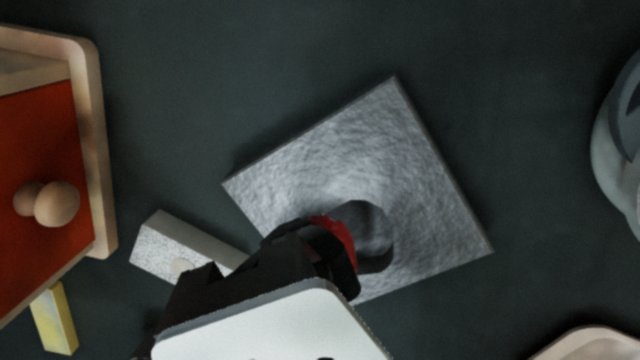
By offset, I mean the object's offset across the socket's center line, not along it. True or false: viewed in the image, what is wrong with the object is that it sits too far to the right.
False
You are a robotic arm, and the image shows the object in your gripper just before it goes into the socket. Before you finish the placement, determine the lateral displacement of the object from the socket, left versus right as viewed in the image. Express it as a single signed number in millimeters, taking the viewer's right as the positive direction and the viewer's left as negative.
-19.1 mm
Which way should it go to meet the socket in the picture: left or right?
Right
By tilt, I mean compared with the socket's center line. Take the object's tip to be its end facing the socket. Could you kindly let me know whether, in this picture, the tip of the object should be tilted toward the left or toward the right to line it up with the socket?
The tip should be tilted toward the right.
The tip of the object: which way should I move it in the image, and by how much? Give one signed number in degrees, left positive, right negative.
-7.4°
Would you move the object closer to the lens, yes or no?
Yes
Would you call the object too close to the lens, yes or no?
No
